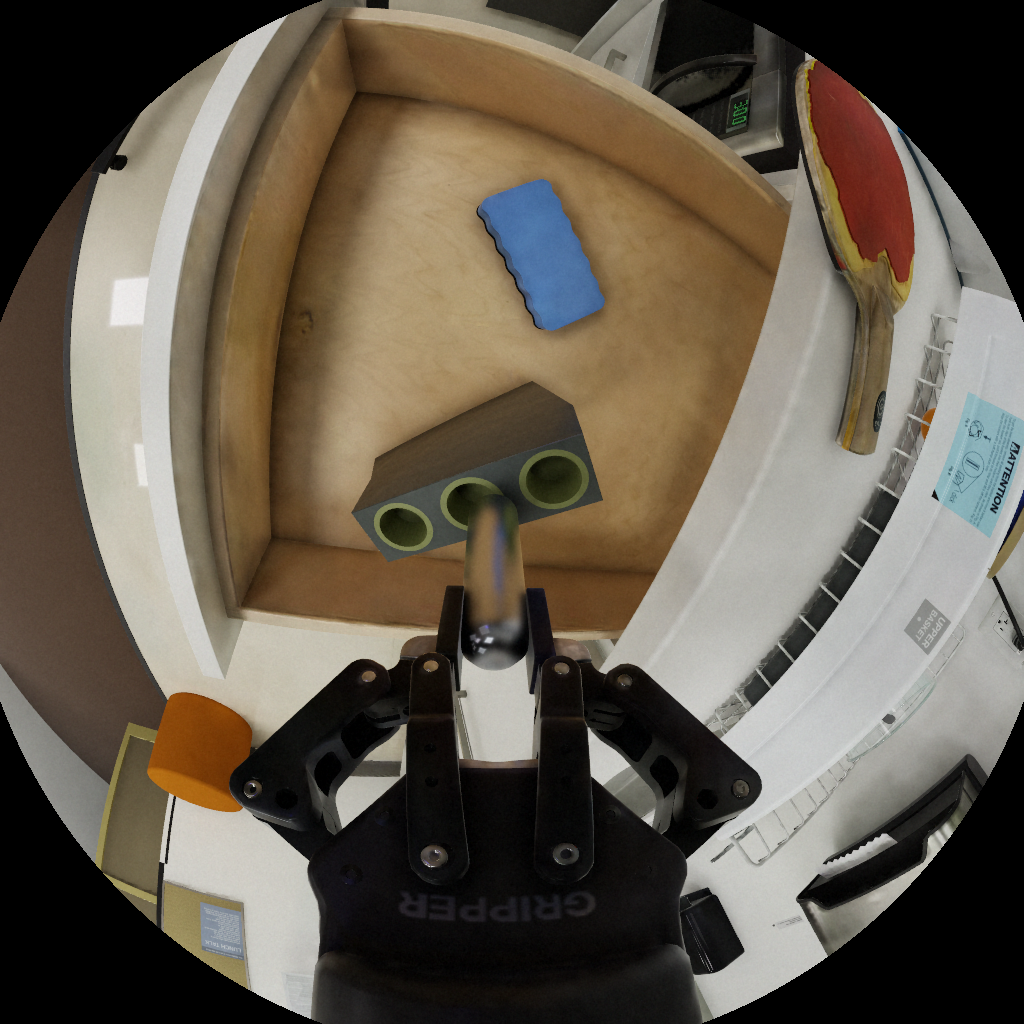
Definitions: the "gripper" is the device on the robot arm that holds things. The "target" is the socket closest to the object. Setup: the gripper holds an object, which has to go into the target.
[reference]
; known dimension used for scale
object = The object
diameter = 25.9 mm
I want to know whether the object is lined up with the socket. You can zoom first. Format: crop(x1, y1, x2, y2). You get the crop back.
crop(370, 420, 620, 670)
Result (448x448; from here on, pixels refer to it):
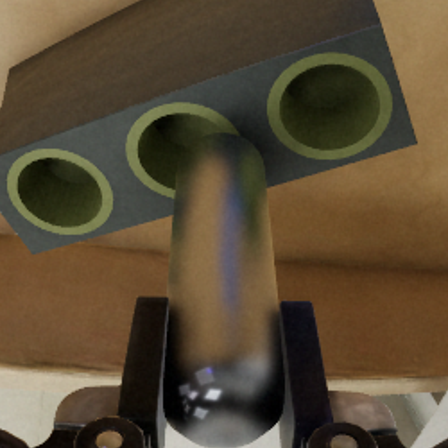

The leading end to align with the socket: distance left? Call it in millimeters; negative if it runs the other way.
11

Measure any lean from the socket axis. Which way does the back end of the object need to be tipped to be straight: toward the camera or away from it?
The back end needs to be tipped away from the camera.

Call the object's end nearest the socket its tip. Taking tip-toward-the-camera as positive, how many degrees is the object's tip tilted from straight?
-4 degrees

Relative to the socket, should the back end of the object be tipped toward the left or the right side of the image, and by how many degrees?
Toward the left side, 3 degrees

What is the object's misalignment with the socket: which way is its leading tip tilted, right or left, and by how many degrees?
Left, 3 degrees
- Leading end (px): (220, 167)
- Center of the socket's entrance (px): (184, 153)
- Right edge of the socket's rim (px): (232, 160)
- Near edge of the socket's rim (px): (189, 113)
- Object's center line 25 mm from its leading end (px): (221, 218)
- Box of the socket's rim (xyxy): [137, 113, 233, 191]
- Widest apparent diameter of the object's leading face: 85 px
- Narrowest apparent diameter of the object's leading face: 71 px
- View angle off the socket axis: 36°
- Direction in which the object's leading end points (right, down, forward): [-0.05, -0.54, 0.84]
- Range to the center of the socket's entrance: 20.8 cm
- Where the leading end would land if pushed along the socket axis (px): (221, 155)
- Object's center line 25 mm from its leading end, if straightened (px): (215, 223)
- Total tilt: 5°
